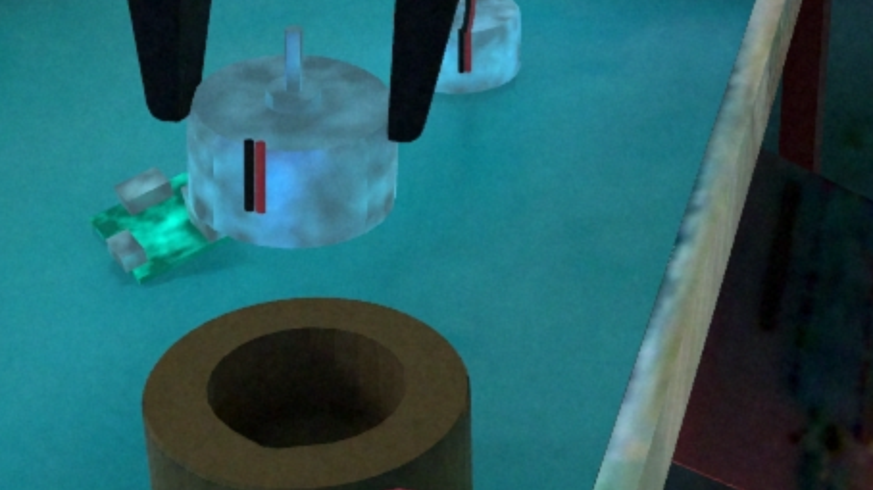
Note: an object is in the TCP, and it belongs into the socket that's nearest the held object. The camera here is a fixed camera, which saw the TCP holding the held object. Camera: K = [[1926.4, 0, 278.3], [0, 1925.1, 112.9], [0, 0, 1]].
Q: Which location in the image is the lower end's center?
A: [291, 191]
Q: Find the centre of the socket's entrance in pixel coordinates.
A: [305, 385]
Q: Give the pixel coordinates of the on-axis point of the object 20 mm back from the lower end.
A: [293, 37]
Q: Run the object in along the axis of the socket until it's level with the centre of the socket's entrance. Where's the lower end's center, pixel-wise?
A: [305, 387]
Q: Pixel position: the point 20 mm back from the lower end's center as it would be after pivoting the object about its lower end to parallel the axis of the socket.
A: [280, 35]
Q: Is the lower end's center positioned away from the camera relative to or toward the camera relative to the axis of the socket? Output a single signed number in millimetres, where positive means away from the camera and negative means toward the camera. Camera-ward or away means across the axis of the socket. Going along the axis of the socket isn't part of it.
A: 0
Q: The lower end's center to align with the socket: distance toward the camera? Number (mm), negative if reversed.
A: 0
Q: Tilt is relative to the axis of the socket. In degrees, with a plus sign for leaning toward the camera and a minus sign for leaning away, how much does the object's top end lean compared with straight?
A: +2°
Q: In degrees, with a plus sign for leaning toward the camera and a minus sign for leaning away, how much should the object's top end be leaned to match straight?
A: -2°
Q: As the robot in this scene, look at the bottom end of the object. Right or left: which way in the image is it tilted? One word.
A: left
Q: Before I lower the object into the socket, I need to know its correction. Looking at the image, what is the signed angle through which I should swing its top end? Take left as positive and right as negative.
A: 4°
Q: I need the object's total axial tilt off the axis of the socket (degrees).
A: 4°
